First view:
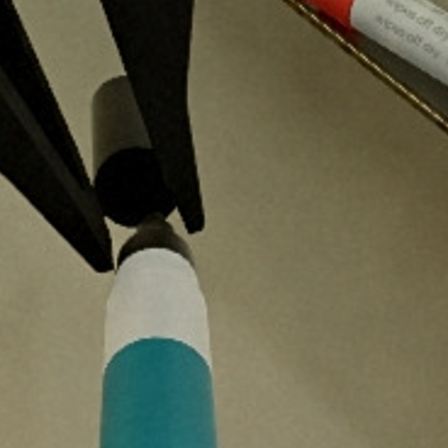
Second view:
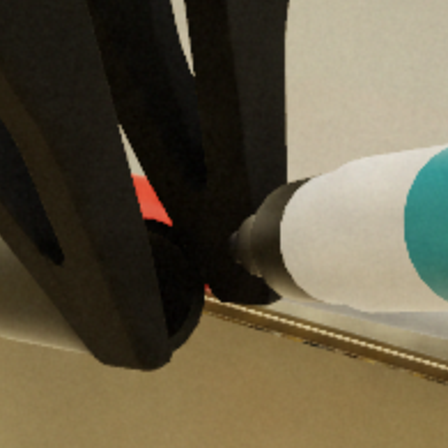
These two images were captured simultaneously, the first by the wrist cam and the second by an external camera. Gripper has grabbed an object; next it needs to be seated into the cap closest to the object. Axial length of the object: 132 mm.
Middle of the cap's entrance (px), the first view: x=137, y=189
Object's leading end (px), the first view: x=155, y=216
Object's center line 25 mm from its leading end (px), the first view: x=156, y=281
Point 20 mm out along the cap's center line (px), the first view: x=145, y=238
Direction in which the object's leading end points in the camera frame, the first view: [-0.05, -0.60, 0.80]
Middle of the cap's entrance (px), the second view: x=141, y=290
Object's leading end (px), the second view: x=235, y=247
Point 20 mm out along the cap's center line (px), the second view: x=217, y=296
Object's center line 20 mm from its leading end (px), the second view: x=310, y=240
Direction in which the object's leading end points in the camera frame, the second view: [-0.38, 0.08, 0.92]
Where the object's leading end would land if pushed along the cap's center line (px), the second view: x=151, y=244
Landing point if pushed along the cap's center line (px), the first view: x=146, y=163

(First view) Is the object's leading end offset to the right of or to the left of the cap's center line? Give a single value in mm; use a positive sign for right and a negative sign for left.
2

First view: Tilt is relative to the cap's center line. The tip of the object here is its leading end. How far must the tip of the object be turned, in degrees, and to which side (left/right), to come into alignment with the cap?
4 degrees, left

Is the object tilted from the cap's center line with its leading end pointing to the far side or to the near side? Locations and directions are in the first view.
Far side

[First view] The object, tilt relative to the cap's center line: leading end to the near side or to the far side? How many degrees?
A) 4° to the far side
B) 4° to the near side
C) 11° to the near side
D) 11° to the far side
A

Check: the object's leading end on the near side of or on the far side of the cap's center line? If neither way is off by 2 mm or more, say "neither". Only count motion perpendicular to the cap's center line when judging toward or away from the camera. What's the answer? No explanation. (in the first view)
Near side

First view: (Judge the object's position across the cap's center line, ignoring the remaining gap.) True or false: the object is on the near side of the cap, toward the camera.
True

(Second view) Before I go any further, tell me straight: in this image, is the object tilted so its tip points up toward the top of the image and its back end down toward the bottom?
No

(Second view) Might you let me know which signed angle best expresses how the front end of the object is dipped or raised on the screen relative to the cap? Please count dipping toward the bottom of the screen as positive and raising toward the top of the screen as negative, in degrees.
+3°

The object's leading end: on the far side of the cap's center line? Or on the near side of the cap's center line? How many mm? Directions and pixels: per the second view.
1 mm to the far side

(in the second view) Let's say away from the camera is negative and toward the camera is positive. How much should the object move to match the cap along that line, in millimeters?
+1 mm
